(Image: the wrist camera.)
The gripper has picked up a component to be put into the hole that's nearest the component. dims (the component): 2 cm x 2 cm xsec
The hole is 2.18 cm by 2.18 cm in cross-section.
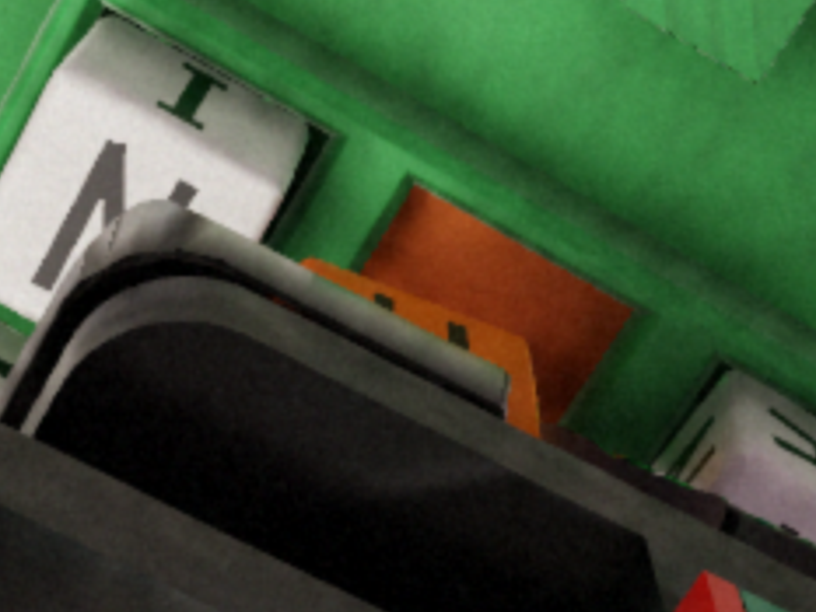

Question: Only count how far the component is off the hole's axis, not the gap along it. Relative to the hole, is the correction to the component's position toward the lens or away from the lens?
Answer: Toward the lens
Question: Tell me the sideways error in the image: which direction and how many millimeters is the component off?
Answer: Left, 7 mm
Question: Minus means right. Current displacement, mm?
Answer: 7 mm
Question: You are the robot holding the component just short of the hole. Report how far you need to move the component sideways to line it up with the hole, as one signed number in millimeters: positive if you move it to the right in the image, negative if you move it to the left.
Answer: +7 mm
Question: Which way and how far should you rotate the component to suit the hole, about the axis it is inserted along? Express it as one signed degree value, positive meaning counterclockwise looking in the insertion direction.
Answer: -7°
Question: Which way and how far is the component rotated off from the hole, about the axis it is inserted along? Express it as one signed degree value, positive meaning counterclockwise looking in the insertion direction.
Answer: +7°
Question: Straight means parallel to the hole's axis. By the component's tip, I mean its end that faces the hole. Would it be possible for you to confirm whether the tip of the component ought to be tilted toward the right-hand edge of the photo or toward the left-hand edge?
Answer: It ought to be tilted toward the right-hand edge.
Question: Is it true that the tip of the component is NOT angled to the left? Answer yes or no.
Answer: no
